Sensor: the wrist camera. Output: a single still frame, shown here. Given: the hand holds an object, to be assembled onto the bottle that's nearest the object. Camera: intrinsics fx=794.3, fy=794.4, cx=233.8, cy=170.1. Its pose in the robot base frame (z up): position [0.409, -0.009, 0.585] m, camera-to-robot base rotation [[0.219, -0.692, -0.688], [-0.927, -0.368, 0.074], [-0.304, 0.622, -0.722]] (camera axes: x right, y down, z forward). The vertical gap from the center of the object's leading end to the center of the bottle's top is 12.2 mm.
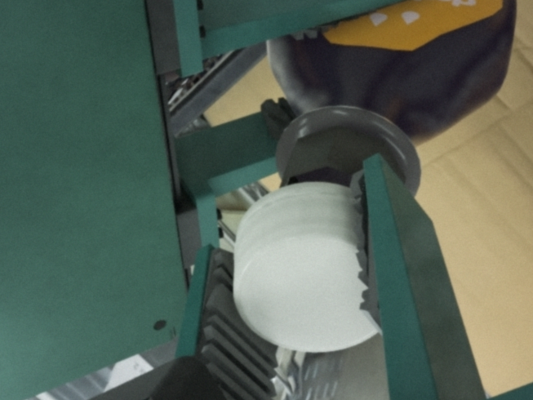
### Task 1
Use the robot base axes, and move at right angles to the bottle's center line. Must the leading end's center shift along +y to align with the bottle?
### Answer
No
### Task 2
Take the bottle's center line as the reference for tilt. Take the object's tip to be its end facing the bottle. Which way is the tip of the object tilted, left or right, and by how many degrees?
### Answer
Left, 13.9 degrees
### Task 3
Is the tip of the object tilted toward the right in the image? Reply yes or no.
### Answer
no
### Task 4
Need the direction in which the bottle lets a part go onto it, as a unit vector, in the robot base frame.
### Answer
[0.00, 0.00, -1.00]
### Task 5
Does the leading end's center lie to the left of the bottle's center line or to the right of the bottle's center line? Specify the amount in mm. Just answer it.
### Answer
Left, 2 mm
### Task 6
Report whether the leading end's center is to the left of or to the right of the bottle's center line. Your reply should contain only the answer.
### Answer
Left
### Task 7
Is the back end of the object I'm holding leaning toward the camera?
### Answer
Yes.
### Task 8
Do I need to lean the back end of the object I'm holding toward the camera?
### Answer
No.
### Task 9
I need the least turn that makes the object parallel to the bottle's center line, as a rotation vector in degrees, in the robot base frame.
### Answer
[-13, -8, 0]
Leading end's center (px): [313, 242]
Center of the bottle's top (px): [333, 211]
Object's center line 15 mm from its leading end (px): [315, 286]
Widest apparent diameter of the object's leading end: 156 px
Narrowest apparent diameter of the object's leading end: 116 px
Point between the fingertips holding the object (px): [311, 239]
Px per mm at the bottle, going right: 4.1
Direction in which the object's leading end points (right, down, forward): [0.05, -0.59, 0.80]
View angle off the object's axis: 41.5 degrees
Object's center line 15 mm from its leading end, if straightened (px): [297, 288]
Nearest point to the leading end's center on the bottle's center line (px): [322, 245]
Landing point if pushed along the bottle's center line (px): [324, 208]
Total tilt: 15.4 degrees
